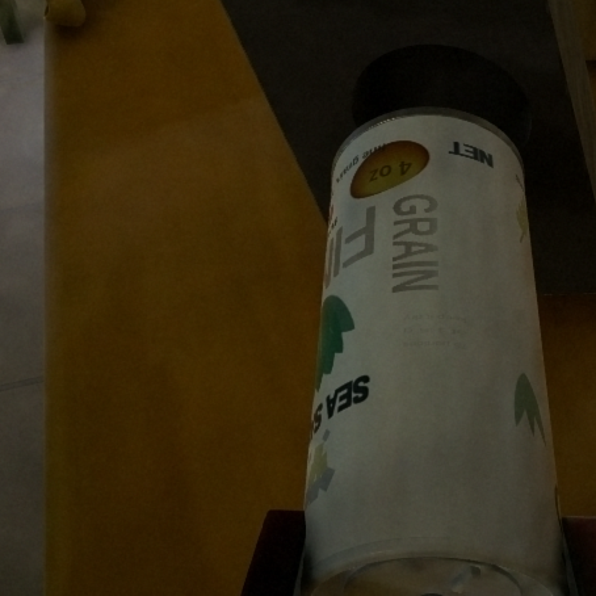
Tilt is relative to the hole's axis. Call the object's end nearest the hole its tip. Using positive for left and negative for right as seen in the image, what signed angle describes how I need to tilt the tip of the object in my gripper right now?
-9°
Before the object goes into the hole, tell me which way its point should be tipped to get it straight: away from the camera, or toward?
Toward
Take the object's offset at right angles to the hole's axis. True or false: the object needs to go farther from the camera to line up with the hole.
True
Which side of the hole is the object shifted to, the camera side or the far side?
The camera side, 1.8 mm.
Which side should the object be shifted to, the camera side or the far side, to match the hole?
The far side, 1.8 mm.
